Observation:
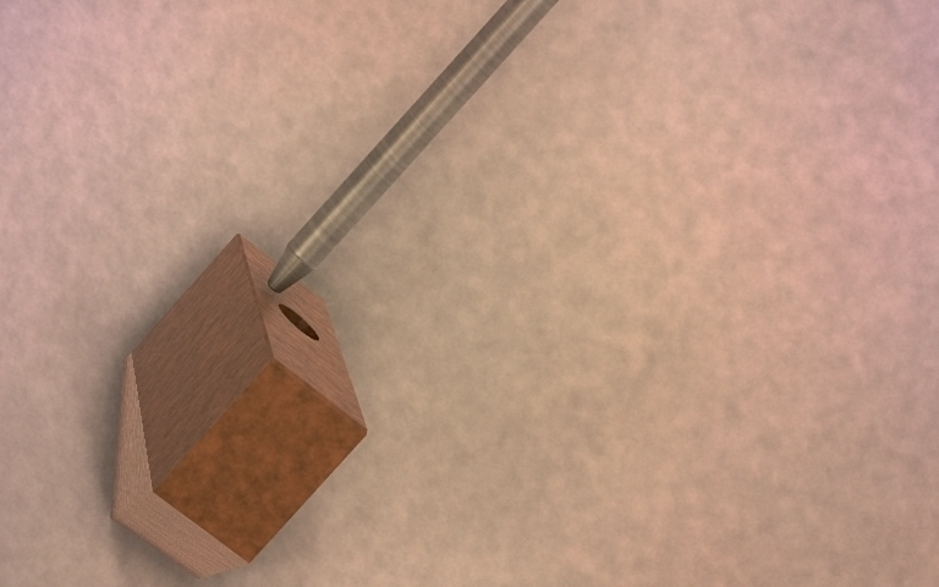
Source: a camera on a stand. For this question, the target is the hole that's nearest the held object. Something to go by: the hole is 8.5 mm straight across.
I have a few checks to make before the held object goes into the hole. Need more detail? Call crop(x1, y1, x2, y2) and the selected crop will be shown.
crop(160, 150, 430, 420)
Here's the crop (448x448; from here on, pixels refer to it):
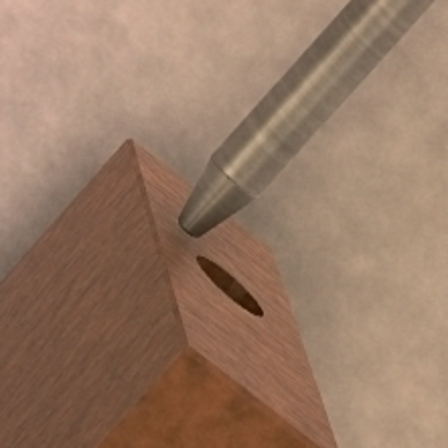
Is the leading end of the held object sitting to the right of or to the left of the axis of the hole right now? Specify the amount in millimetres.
Left, 6.6 mm
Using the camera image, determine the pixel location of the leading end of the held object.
(186, 230)
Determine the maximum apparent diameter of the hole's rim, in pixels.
89 px
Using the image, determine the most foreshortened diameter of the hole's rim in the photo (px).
18 px
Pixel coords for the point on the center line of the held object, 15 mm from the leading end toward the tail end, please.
(290, 114)
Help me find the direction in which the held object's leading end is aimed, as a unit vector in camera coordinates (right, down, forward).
[-0.67, 0.73, 0.17]
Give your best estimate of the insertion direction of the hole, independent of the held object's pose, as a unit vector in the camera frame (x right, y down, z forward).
[-0.66, 0.73, 0.15]
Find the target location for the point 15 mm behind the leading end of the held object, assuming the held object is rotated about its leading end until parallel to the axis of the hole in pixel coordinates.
(290, 113)
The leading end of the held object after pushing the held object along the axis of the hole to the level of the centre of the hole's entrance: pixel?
(180, 236)
